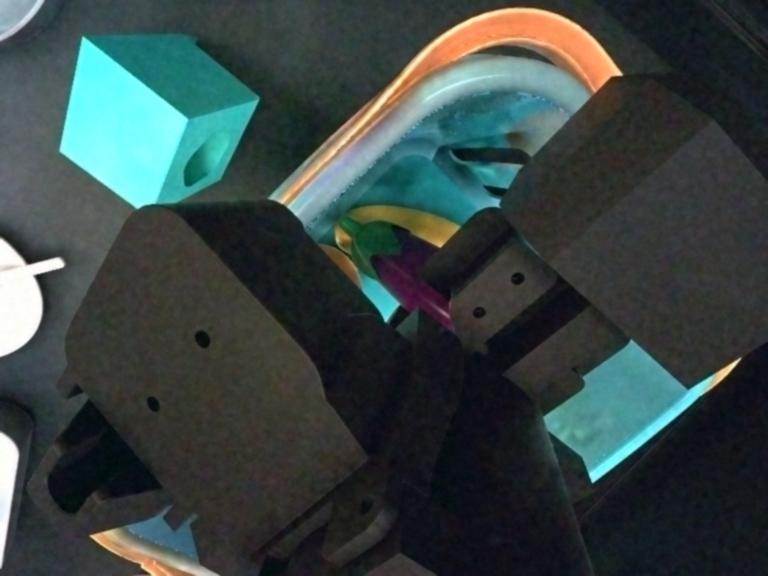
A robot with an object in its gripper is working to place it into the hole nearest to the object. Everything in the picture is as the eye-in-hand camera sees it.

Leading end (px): (341,220)
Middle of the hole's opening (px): (206,158)
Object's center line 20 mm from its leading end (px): (378,246)
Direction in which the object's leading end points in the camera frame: [-0.81, -0.57, -0.12]
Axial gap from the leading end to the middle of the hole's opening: 61 mm
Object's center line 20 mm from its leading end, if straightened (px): (376,248)
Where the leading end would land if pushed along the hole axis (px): (226,129)
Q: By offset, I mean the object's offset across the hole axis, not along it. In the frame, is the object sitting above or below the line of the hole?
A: Above
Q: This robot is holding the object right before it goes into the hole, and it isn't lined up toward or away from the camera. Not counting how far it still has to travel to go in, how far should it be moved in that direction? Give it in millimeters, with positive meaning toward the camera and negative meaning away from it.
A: -2 mm
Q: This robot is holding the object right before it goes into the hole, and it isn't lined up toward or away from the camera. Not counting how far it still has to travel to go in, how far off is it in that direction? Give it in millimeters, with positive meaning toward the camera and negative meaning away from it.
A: +2 mm
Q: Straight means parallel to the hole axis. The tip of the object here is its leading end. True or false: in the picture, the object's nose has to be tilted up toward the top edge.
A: True
